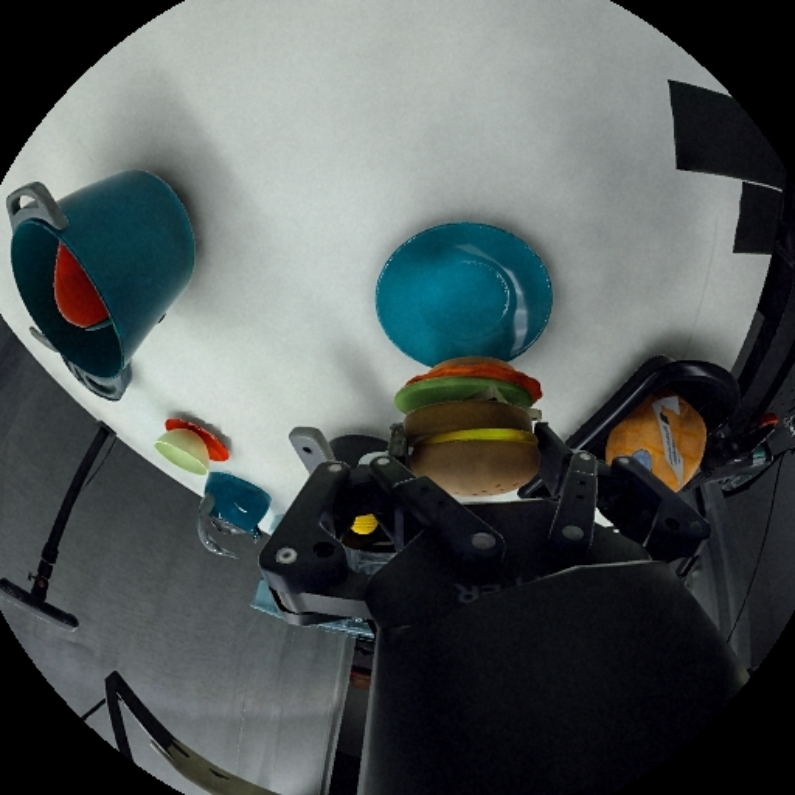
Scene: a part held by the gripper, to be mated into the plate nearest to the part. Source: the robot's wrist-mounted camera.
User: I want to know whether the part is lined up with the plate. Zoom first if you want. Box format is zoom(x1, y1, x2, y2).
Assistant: zoom(260, 130, 650, 520)
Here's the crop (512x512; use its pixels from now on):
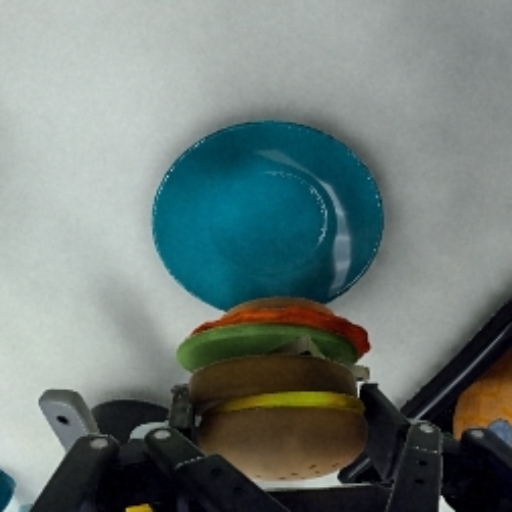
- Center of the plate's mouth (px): [268, 235]
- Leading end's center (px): [277, 321]
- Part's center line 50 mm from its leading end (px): [281, 438]
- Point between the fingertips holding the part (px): [276, 402]
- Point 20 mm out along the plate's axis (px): [271, 264]
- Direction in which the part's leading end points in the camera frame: [0.03, -0.94, 0.34]
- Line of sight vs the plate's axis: 34.0 degrees
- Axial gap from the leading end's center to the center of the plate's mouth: 22 mm
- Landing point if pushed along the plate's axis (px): [274, 287]
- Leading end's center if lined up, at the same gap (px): [271, 267]

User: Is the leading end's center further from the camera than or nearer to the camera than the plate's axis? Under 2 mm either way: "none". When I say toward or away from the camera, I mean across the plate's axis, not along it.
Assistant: Further

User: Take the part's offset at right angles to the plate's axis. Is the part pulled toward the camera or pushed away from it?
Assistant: pushed

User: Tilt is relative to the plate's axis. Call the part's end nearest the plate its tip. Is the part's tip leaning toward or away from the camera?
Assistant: It's leaning toward the camera.

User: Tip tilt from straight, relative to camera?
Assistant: 20.2° toward the camera.
